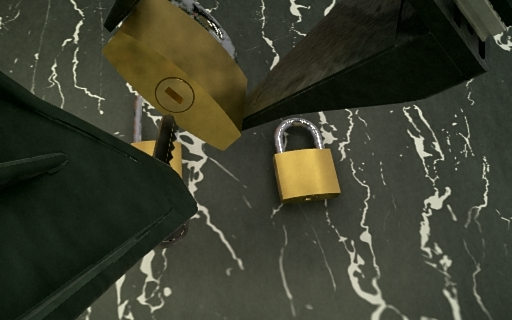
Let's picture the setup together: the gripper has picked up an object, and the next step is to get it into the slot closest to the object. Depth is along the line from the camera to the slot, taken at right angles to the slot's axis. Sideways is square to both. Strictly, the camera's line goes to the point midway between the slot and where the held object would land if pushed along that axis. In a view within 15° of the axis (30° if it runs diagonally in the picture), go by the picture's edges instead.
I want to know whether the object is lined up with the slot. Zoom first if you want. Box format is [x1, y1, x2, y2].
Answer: [100, 70, 210, 180]
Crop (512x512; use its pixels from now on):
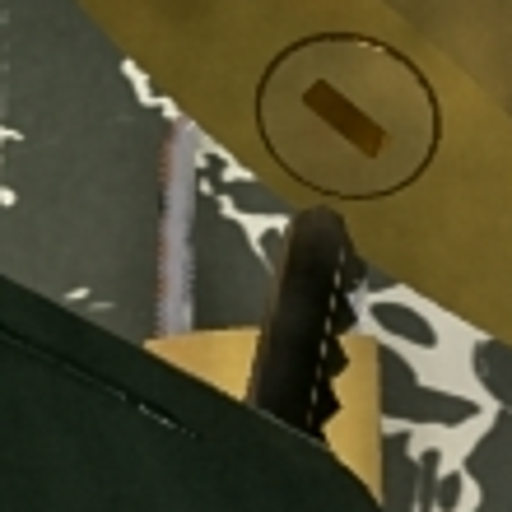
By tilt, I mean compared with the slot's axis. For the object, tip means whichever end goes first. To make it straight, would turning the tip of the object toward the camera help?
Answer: No
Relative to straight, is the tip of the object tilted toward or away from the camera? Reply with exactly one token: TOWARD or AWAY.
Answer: TOWARD
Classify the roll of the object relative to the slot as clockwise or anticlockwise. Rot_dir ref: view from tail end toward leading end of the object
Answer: Anticlockwise
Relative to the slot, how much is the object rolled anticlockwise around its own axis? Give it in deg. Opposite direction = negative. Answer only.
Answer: 10
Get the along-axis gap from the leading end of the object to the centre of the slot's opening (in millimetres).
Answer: 11.3 mm
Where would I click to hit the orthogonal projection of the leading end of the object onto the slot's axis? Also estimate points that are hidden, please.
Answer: [315, 208]
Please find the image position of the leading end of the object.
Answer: [322, 214]
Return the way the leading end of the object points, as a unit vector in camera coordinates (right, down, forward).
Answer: [0.02, -0.74, 0.68]
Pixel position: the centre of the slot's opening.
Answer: [347, 119]
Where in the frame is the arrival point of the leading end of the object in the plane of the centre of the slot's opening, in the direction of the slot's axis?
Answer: [353, 125]
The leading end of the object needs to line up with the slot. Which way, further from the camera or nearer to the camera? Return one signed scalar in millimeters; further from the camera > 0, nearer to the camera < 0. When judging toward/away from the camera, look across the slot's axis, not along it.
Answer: -0.2
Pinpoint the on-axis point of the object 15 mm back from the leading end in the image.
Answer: [285, 397]
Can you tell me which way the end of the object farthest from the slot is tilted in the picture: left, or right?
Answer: Right
